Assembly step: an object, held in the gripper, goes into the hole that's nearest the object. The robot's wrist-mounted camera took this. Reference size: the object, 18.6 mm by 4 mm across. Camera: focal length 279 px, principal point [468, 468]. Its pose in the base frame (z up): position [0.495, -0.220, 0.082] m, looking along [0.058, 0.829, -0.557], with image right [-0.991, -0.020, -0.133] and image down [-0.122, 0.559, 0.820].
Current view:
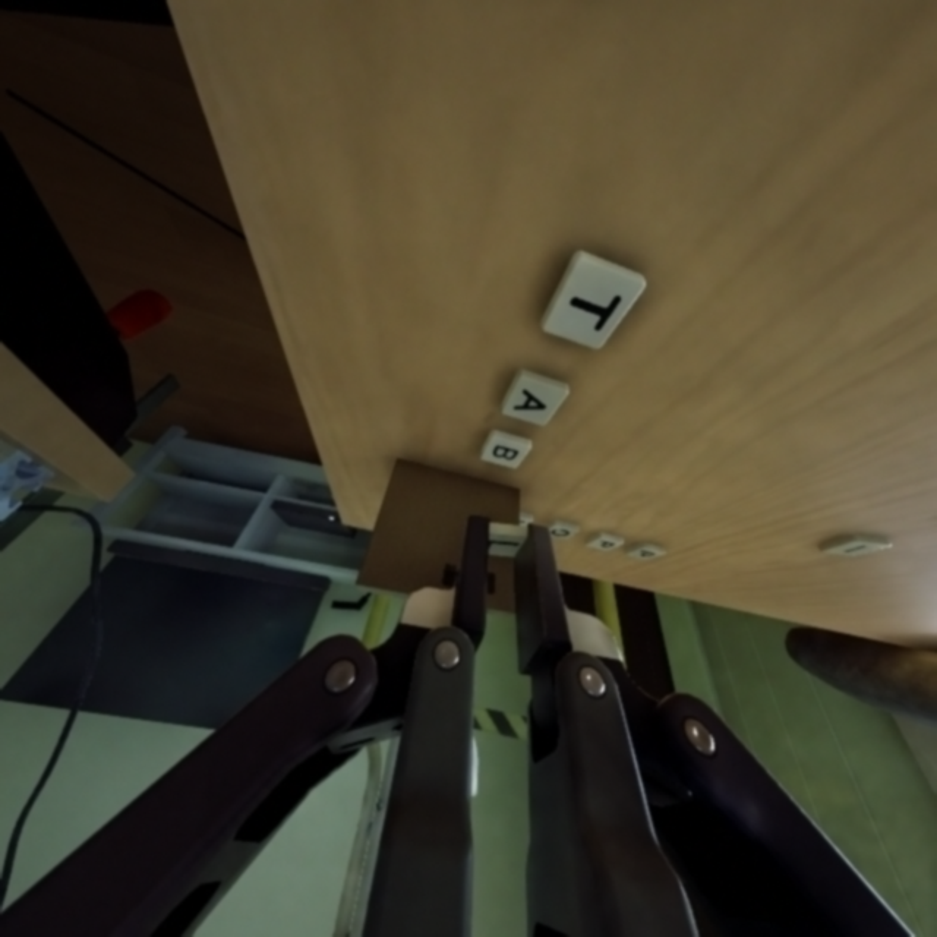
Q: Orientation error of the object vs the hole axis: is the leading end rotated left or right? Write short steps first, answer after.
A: Leading end at [495, 550]
10 mm back along its center line: [501, 539]
If it were straight, that would be at [505, 542]
The difference has a component of 3.4 px left
At about 2.68 px/mm, that's 3.4 / 2.68 = 1.3 mm
Its tail end leans asin(1.3 / 10) = 7° that way, so its leading end points right
Final answer: Right
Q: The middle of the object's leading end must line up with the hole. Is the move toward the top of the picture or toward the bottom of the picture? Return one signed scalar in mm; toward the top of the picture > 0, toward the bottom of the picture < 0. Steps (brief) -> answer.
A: Leading end at [495, 550], hole at [469, 579]
Gap along the axis ≈ 26.5 mm
Pushed straight in, it lands at [476, 566]
Its miss has a component of 13.1 px toward the top of the picture
Scale that way ≈ 2.31 px/mm
Offset = 13.1 / 2.31 = 5.7 mm
Final answer: -5.7
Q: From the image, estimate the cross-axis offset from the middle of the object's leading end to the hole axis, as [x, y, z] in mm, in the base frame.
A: [2.2, -0.5, 6.0]
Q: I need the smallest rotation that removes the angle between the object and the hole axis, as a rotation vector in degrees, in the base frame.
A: [-5, 1, -8]
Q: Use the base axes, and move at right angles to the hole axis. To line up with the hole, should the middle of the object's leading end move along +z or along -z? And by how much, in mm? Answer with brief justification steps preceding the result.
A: Move right ≈ -3.1 mm, along [-0.96, 0.24, -0.14]
Move toward the bottom of the picture ≈ 5.6 mm, along [-0.13, 0.03, 0.99]
z: -3.1 × -0.14 + 5.6 × 0.99 = 6.0 mm
Final answer: 6.0 mm +z
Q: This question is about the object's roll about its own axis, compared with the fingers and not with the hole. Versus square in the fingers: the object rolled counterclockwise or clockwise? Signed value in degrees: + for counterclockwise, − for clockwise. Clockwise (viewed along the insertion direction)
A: 5
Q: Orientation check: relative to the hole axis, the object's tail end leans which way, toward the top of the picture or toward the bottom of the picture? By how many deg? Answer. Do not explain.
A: 6° up
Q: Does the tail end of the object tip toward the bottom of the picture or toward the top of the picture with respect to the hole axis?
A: Up
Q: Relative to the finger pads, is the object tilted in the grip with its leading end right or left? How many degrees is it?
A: 0°
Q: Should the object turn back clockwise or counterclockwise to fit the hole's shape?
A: clockwise
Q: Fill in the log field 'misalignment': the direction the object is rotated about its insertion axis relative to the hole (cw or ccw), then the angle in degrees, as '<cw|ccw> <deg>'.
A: ccw 4
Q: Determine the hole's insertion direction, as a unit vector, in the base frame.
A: [0.24, 0.97, 0.00]
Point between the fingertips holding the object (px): [501, 538]
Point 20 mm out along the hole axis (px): [483, 569]
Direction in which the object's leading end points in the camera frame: [-0.13, 0.61, 0.78]
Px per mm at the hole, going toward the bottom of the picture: 2.4
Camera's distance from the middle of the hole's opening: 13.4 cm
